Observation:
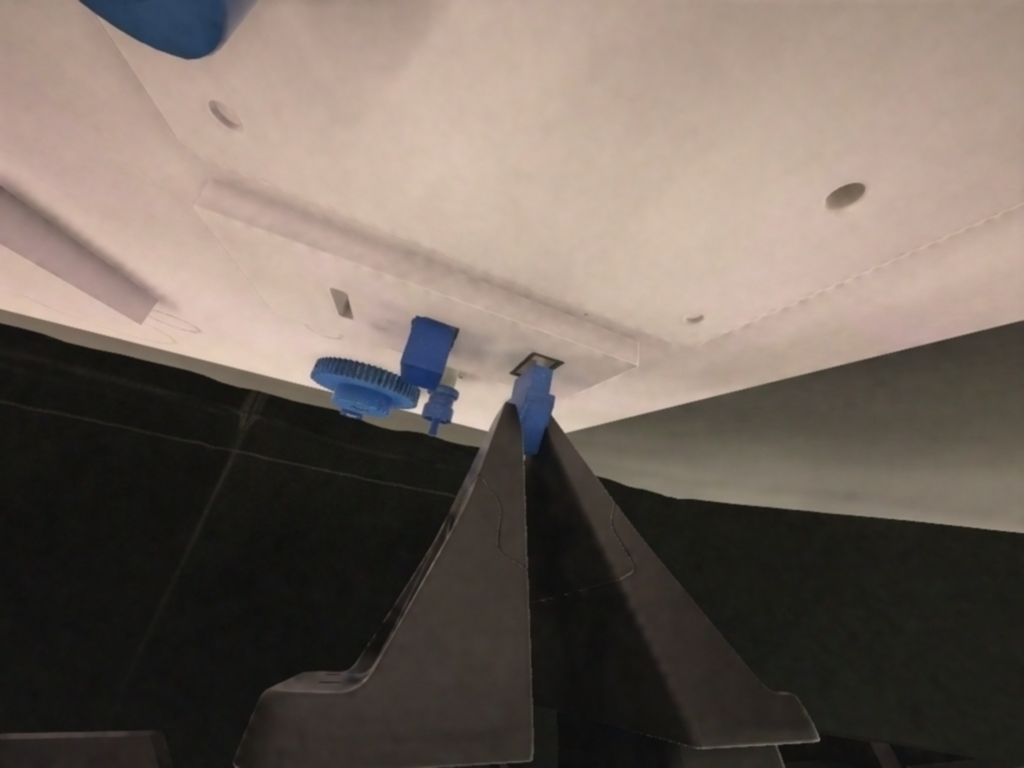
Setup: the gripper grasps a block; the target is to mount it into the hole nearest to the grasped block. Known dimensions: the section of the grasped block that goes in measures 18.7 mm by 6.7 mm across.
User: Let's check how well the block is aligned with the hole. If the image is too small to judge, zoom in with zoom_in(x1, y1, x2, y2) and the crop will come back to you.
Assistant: zoom_in(480, 330, 600, 450)
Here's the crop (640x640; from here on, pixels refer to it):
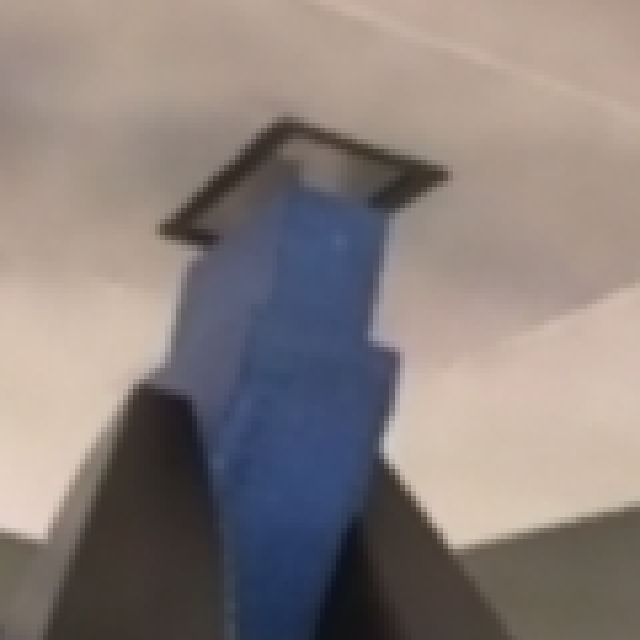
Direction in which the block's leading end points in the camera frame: [0.19, -0.92, 0.33]
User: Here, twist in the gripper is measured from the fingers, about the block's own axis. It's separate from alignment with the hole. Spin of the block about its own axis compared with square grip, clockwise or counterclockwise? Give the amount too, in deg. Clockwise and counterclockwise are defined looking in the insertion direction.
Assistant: 0 deg
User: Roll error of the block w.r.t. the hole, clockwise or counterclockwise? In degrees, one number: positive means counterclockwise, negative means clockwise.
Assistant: 0
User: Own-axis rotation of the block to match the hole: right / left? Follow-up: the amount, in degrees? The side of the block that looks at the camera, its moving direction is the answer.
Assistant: 0 deg
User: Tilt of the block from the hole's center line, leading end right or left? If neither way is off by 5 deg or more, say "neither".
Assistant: neither
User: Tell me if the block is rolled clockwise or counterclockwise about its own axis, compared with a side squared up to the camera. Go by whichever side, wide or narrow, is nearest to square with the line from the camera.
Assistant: Clockwise
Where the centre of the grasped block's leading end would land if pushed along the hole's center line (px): (291, 180)
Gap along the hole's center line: 4 mm
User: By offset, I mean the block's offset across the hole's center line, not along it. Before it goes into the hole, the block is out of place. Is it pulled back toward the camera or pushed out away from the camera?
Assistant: Pulled back
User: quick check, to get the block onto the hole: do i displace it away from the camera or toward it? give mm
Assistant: away from the camera, 4 mm
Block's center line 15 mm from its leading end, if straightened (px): (241, 465)
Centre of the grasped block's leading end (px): (280, 241)
